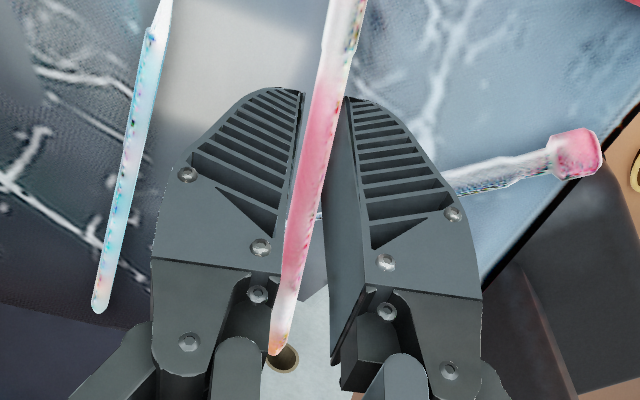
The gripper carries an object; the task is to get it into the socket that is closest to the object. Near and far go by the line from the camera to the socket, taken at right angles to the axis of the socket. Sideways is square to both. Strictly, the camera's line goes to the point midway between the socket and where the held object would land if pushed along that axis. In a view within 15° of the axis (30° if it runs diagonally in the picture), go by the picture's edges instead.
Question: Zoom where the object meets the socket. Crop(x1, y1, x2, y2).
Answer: crop(220, 280, 340, 400)
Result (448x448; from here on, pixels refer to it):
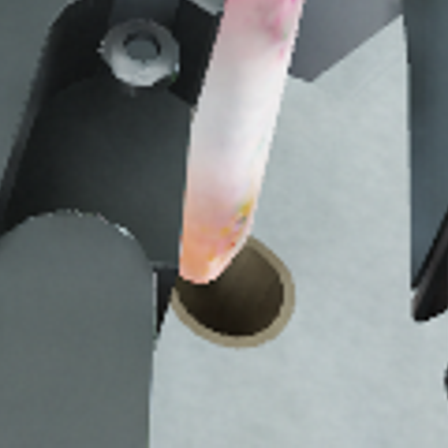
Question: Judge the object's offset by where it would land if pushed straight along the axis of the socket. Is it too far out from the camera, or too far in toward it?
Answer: Too far in toward the camera, 3.6 mm.
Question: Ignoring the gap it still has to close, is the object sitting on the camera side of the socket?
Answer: Yes
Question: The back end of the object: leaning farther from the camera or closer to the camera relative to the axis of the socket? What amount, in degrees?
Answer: 5° farther
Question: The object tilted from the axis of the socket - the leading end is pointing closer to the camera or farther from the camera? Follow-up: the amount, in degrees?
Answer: 5° closer
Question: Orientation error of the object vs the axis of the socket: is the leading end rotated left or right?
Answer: right
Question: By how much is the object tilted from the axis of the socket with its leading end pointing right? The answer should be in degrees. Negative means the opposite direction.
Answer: 13
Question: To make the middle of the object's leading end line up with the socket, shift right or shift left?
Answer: right
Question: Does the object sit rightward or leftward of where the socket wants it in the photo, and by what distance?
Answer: Leftward, 3.2 mm
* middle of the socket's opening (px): [229, 285]
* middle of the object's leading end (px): [197, 265]
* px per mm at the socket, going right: 11.5
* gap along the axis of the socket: 4.8 mm
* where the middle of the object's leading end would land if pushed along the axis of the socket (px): [180, 296]
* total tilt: 14°
